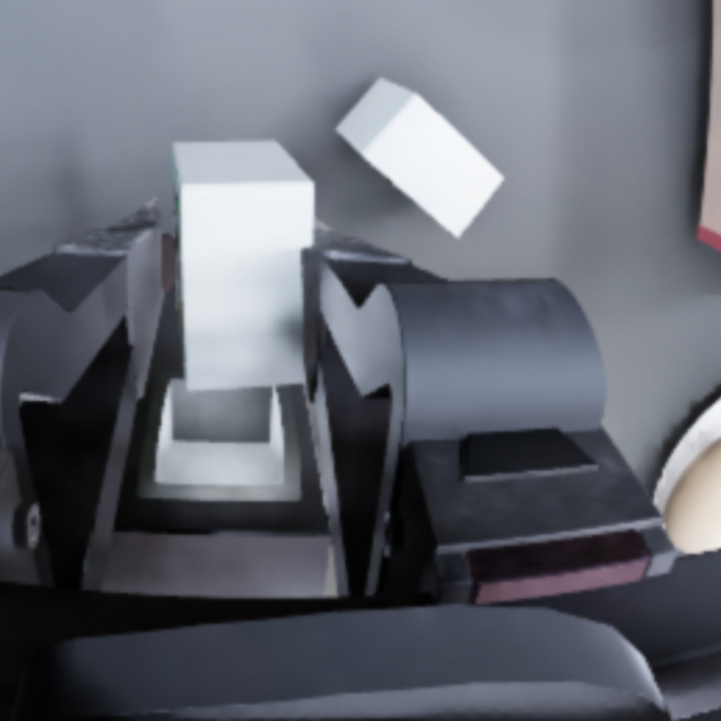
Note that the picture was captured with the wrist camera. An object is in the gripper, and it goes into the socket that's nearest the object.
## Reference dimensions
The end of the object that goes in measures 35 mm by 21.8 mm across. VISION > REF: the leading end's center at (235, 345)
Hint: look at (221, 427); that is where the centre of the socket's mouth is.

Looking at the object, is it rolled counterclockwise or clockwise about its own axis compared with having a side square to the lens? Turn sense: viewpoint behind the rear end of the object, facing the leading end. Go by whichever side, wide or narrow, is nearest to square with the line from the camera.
counterclockwise
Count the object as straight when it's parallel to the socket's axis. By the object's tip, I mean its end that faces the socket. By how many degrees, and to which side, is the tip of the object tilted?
1.6° to the right
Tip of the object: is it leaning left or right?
Right.
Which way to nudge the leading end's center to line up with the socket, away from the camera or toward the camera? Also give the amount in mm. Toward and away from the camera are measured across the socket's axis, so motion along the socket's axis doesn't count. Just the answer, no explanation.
toward, 6.5 mm
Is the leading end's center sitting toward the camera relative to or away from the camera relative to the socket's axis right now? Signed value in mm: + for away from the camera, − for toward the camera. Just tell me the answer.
+6.5
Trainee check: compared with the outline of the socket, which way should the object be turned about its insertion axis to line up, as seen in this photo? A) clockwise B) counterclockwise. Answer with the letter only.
A
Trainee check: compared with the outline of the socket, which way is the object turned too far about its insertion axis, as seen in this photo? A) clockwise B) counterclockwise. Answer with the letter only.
B
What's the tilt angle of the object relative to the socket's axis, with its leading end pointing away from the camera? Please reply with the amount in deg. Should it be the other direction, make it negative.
-0.2
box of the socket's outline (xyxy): [152, 379, 287, 485]
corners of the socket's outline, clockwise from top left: (168, 379), (276, 381), (287, 485), (152, 482)
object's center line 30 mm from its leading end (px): (235, 193)
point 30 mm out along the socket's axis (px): (224, 283)
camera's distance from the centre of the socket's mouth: 14.4 cm
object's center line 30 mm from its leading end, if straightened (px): (239, 193)
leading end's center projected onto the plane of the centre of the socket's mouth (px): (233, 409)
